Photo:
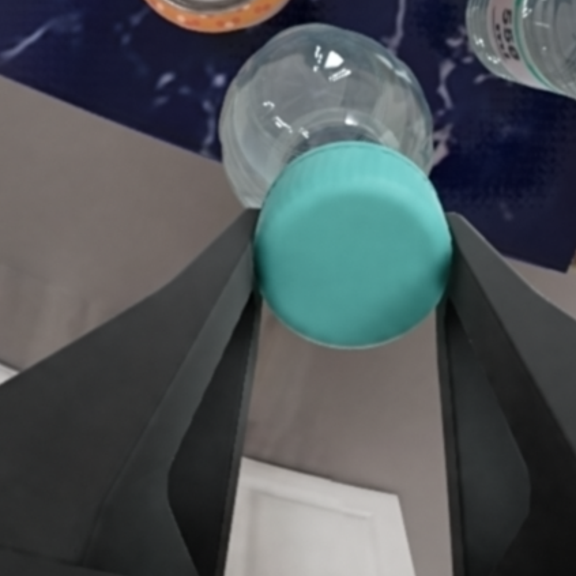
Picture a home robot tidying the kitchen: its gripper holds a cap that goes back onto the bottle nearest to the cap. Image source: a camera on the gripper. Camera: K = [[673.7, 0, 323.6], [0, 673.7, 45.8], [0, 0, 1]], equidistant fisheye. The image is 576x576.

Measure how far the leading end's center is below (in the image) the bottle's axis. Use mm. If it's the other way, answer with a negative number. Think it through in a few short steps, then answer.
Leading end at [351, 228], bottle at [336, 178]
Gap along the axis ≈ 36.3 mm
Pushed straight on, it lands at [337, 178]
Its miss has a component of 0.2 px down in the image
Scale that way ≈ 4.31 px/mm
Offset = 0.2 / 4.31 = 0.0 mm
So: 0.0
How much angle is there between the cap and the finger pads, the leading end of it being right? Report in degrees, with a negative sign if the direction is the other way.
-1
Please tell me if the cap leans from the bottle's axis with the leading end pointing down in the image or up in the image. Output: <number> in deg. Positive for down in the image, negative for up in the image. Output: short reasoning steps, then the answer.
Leading end at [351, 228]
10 mm back along its center line: [352, 251]
If it were straight, that would be at [356, 247]
The difference has a component of 4.3 px down in the image
At about 5.88 px/mm, that's 4.3 / 5.88 = 0.7 mm
Its rear end leans asin(0.7 / 10) = 4° that way, so its leading end points up in the image
So: -4
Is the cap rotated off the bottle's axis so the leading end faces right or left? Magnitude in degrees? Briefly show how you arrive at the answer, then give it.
Leading end at [351, 228]
10 mm back along its center line: [352, 251]
If it were straight, that would be at [356, 247]
The difference has a component of 4.1 px left
At about 6.33 px/mm, that's 4.1 / 6.33 = 0.6 mm
Its rear end leans asin(0.6 / 10) = 3° that way, so its leading end points right
So: Right, 3 degrees
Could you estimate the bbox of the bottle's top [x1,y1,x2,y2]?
[265, 107, 407, 245]
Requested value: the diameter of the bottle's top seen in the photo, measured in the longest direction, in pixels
143 px
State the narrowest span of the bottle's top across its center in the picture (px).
136 px
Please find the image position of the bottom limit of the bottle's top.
[336, 245]
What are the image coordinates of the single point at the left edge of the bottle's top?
[264, 178]
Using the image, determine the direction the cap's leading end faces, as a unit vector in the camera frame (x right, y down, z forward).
[0.02, -0.12, 0.99]
